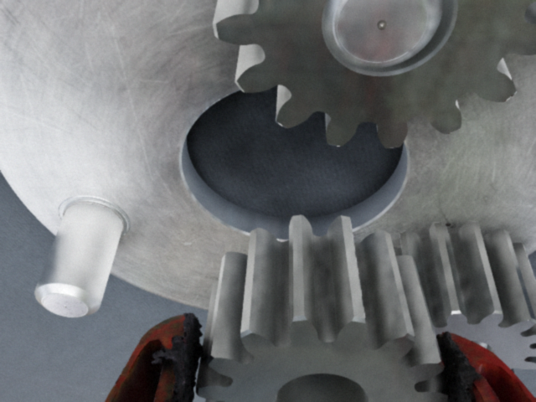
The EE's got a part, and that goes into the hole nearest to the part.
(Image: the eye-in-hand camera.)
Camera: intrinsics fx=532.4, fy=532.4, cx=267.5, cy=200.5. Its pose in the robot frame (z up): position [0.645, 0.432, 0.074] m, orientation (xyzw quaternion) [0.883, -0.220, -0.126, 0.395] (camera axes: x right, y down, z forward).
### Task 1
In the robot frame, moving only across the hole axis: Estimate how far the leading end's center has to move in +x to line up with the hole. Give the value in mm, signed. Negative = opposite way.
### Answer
-0.4
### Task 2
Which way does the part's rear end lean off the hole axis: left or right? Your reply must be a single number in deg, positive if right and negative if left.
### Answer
1
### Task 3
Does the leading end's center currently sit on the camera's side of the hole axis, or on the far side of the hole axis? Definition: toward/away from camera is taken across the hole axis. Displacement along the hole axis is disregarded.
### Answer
Far side
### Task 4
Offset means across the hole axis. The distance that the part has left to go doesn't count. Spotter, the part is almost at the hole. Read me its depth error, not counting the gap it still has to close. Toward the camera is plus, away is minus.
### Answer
-9.0 mm
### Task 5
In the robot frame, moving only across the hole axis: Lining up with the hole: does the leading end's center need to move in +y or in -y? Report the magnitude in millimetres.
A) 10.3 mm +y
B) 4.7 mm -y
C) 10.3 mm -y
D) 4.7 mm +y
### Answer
A
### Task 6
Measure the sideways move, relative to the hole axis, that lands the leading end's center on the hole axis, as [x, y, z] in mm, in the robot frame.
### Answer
[-0.4, 10.3, 0.0]
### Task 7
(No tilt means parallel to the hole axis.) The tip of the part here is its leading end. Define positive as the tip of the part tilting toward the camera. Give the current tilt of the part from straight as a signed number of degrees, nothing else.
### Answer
-13
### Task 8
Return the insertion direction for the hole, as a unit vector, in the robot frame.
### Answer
[0.00, 0.00, -1.00]
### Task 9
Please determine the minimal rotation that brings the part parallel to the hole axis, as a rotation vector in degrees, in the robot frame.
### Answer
[11, -7, 0]
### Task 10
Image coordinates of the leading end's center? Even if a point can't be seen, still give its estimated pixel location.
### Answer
(315, 294)
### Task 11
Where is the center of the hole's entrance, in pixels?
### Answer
(293, 174)
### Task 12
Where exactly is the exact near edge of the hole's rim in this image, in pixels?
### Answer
(291, 81)
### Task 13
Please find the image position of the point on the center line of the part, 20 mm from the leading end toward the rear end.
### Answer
(319, 376)
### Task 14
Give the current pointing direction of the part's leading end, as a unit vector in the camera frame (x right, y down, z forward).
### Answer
[0.03, -0.58, 0.81]
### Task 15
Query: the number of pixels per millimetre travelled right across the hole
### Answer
4.4
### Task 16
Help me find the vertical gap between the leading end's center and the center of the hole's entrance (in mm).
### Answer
25.8 mm
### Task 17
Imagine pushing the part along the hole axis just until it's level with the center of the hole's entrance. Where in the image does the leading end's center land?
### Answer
(314, 200)
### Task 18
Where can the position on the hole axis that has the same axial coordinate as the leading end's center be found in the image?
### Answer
(290, 269)
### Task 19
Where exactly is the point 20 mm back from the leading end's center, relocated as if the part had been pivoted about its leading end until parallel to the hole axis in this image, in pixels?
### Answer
(316, 389)
